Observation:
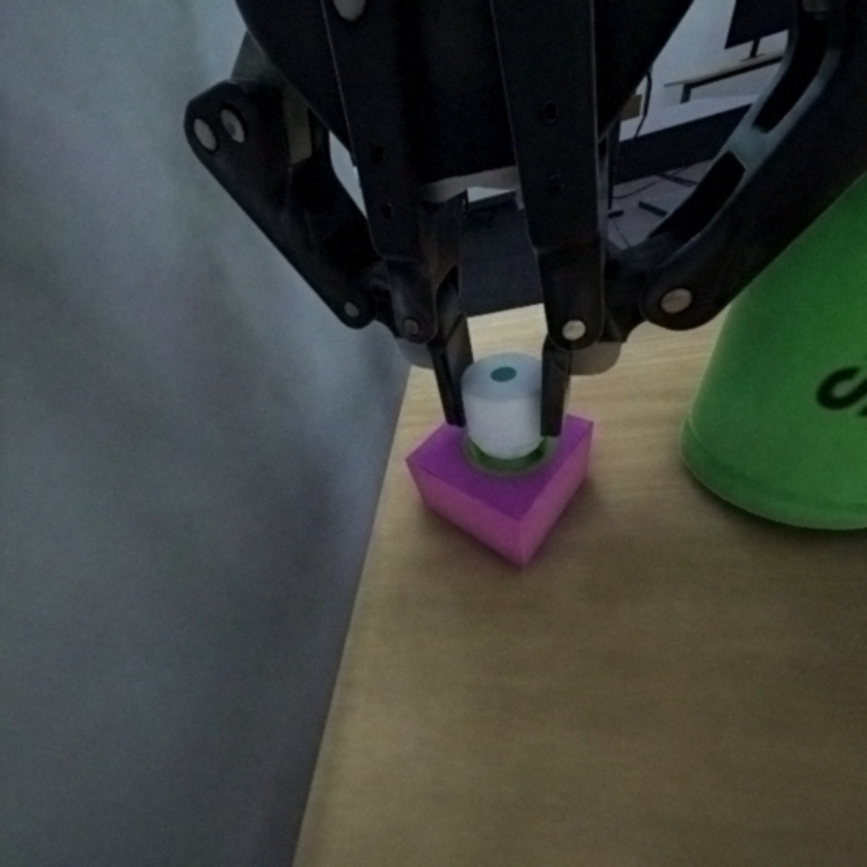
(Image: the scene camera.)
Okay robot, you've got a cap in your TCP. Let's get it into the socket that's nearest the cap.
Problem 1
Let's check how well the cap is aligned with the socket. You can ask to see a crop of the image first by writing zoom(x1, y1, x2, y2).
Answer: zoom(430, 340, 590, 500)
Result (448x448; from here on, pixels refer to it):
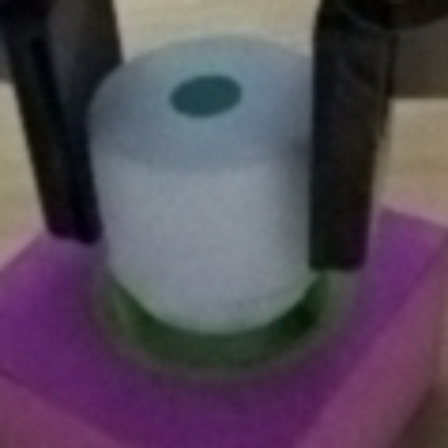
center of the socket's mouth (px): (218,279)
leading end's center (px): (218,266)
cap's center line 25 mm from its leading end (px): (207,120)
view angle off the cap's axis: 46 degrees
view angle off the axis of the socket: 45 degrees
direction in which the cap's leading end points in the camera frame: [0.21, 0.72, 0.66]
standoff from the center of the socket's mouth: 4.9 mm
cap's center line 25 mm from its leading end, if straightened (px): (202,121)
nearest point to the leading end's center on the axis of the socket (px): (216,255)
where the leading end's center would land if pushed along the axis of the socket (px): (221,290)

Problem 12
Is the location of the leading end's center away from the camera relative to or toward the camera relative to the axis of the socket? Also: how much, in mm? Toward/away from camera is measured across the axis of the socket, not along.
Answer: toward, 2.3 mm

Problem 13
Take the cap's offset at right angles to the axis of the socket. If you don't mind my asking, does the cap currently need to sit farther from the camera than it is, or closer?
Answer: farther

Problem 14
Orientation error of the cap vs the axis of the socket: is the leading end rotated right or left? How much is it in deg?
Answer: left, 1 degree
